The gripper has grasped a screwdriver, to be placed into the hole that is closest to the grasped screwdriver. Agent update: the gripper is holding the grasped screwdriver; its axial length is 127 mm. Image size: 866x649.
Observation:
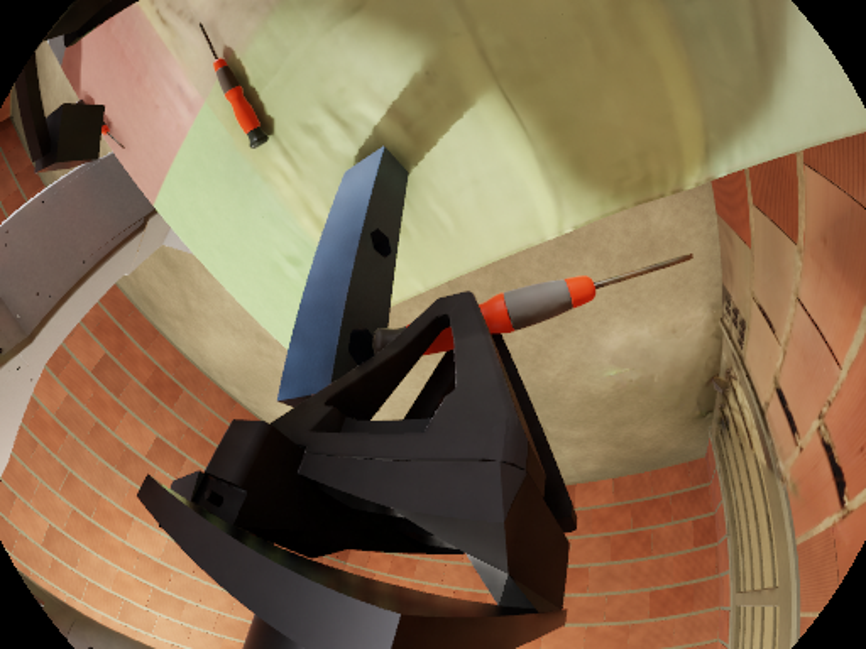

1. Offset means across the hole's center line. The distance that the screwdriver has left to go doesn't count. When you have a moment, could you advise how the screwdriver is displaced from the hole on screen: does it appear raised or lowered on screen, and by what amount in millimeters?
Lowered, 2.3 mm
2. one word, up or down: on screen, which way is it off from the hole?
down
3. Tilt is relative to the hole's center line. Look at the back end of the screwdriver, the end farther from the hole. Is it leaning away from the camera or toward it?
Away
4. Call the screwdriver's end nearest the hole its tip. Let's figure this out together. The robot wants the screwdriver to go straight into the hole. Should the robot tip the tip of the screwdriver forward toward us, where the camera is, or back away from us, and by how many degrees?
Back away from us, 12 degrees.
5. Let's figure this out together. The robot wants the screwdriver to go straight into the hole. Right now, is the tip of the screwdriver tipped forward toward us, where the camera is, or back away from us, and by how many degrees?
Forward toward us, 12 degrees.
